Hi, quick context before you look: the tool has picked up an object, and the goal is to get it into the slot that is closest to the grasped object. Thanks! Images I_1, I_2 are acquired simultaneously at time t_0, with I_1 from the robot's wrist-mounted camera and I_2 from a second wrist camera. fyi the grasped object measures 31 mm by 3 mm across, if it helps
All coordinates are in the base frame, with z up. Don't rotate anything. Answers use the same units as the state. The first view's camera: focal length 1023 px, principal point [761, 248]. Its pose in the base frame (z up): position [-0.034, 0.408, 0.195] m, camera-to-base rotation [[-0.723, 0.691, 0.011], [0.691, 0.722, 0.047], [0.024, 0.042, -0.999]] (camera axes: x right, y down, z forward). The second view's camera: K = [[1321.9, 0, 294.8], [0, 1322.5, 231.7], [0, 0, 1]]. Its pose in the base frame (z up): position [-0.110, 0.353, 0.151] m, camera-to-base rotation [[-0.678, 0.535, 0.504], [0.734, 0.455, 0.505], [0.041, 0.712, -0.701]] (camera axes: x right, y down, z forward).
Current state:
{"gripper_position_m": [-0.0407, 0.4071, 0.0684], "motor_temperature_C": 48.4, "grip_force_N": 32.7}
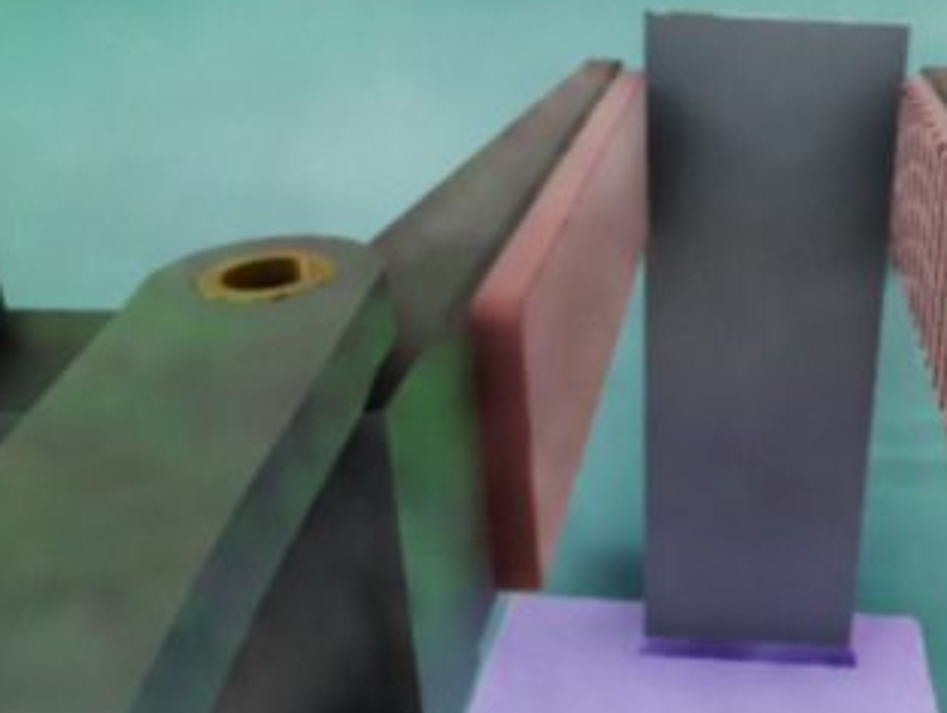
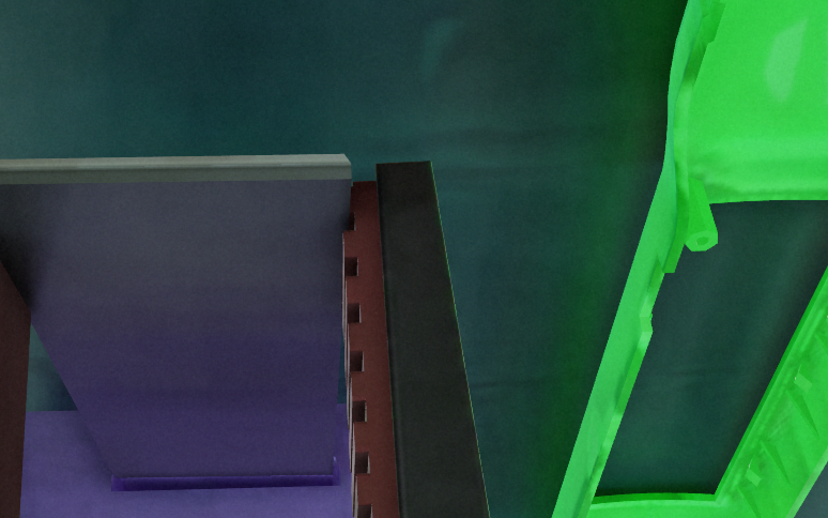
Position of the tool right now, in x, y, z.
[-0.0407, 0.4071, 0.0684]
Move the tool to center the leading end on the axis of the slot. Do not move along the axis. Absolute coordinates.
[-0.0409, 0.4072, 0.0682]
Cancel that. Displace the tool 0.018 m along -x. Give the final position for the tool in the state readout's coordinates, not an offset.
[-0.0587, 0.4071, 0.0684]
